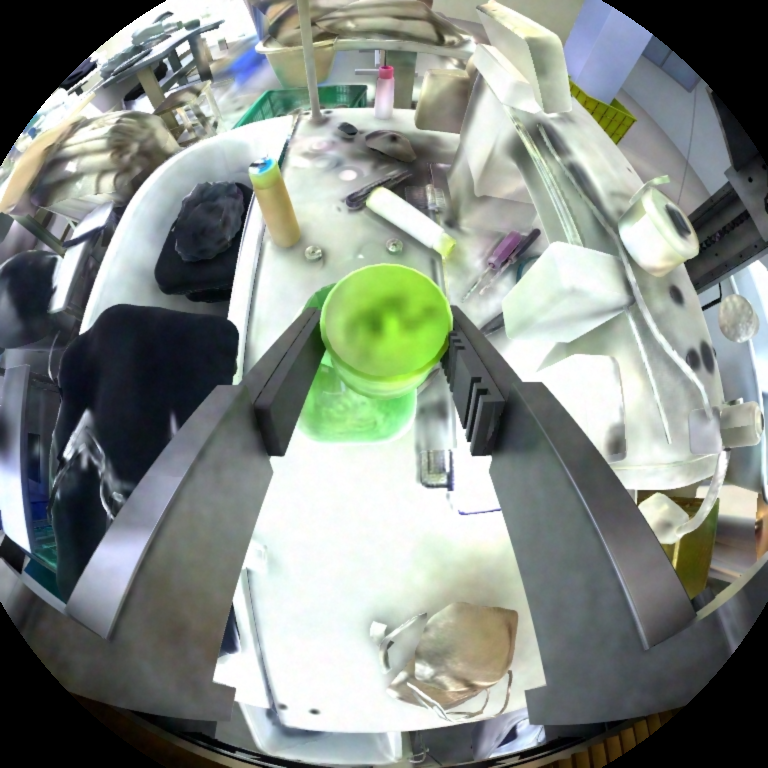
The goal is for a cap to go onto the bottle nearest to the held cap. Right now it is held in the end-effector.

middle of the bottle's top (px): (339, 314)
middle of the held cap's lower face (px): (382, 347)
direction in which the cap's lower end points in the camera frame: [0.02, 0.17, 0.99]
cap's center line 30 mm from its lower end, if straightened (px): (387, 311)
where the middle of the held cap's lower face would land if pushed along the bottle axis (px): (381, 351)
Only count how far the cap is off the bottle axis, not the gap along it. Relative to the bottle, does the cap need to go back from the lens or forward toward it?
Back from the lens, 15.9 mm.
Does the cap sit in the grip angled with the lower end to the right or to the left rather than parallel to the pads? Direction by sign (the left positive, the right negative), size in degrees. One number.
0
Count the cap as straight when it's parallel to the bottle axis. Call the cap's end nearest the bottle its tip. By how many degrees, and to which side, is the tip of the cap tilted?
4° to the right
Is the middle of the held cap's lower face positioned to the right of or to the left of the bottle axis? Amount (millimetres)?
right, 14.7 mm
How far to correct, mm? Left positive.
14.7 mm
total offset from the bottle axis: 21.7 mm
